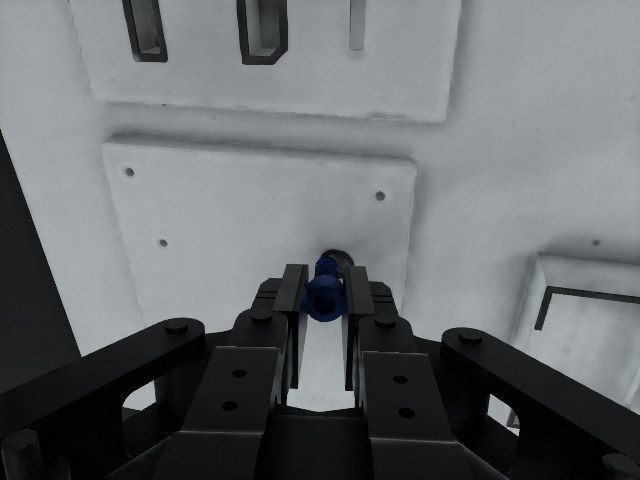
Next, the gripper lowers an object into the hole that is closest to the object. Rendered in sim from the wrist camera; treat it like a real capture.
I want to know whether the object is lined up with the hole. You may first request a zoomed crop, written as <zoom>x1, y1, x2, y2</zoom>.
<zoom>270, 230, 370, 330</zoom>
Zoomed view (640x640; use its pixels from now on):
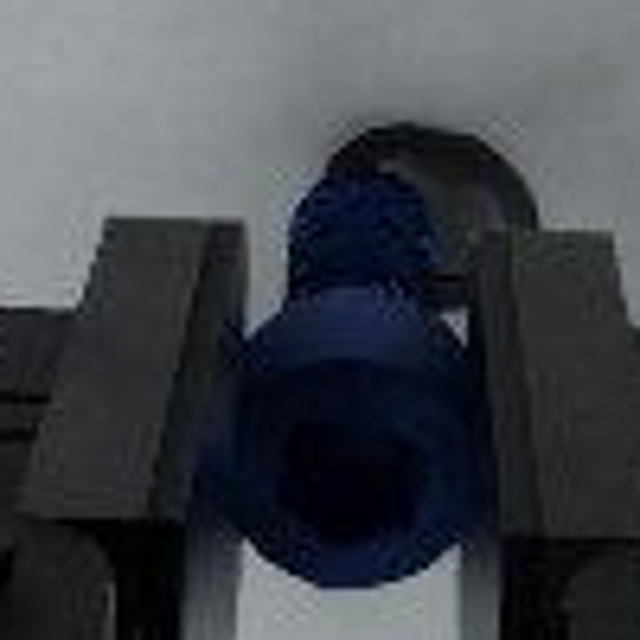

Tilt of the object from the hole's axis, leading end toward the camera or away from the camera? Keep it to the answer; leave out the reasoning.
Away

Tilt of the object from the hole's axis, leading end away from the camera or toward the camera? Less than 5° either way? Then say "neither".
Away

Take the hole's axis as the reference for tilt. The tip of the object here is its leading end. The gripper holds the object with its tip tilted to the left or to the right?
The tip is tilted to the left.

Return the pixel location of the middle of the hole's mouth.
x=428, y=220

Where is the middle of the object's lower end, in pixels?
x=362, y=230

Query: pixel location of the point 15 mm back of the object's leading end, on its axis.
x=356, y=351

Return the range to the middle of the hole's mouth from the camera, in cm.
18.0 cm

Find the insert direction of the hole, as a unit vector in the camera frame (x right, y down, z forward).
[0.22, -0.52, 0.83]

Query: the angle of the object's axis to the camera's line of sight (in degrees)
25°

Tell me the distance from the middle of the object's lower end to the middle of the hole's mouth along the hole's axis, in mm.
1.9 mm

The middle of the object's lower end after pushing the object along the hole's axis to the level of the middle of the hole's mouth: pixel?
x=370, y=211
